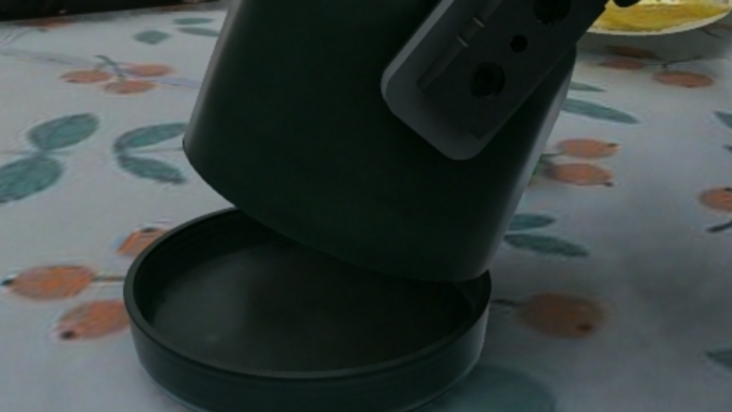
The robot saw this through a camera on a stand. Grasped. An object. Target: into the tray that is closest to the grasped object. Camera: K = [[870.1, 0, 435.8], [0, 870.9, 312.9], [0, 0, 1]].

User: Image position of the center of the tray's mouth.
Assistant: (312, 272)

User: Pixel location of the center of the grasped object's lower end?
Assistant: (345, 193)

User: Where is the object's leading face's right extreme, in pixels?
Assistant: (491, 245)

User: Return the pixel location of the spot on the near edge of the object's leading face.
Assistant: (353, 265)

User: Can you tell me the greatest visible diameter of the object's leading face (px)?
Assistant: 333

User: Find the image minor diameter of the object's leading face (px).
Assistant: 110

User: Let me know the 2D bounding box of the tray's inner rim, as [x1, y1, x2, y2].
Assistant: [132, 200, 481, 370]

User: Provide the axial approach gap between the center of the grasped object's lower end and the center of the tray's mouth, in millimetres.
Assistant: 15

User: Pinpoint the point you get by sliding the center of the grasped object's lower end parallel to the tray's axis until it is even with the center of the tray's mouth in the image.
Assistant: (345, 249)

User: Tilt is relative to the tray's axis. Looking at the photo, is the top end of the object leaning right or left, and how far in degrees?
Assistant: Right, 21°

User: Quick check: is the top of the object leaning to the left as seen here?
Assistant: No.

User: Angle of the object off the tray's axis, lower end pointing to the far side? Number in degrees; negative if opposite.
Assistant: -3

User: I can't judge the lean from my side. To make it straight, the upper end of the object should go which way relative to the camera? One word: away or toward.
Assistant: toward

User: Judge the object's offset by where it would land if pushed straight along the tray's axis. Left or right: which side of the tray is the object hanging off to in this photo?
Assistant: right

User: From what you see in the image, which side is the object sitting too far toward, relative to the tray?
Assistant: The right

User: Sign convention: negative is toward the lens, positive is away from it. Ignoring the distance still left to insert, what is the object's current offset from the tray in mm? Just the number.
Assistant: 11
